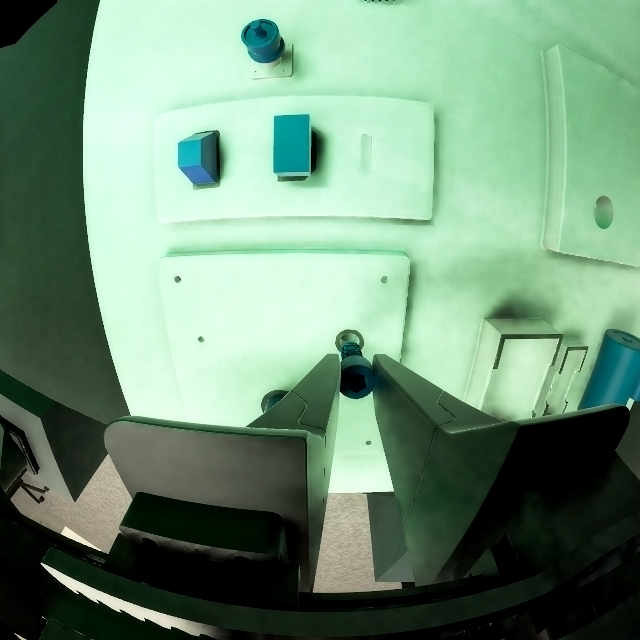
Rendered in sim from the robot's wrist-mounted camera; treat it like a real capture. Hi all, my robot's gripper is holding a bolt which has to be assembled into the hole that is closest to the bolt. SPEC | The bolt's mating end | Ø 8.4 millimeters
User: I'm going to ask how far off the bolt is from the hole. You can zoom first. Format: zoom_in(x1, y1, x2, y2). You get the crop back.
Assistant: zoom_in(290, 290, 400, 400)
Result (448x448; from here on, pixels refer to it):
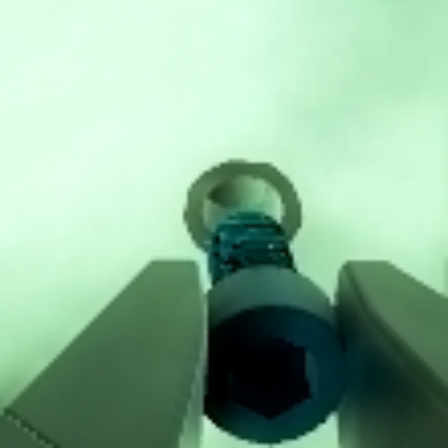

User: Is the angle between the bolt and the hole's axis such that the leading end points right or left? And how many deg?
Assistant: Left, 1°

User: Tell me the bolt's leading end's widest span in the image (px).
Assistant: 83 px

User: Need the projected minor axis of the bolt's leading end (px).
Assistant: 76 px

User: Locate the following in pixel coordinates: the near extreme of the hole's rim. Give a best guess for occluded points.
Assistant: (237, 176)

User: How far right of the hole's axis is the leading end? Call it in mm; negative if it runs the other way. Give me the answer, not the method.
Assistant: 0.0

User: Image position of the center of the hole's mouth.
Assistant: (242, 213)

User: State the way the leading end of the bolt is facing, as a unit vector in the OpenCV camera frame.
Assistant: [0.03, -0.29, 0.96]

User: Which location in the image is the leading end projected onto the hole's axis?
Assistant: (249, 266)

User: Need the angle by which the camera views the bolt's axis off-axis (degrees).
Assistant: 23°

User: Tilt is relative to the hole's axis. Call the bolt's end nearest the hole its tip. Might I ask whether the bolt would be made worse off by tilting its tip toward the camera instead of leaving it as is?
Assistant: No

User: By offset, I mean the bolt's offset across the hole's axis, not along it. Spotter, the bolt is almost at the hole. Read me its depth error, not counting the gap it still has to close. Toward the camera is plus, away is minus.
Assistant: +2.2 mm

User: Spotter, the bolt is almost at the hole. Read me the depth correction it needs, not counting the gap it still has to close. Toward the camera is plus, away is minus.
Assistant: -2.2 mm

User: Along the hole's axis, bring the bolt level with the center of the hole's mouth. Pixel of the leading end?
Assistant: (240, 195)
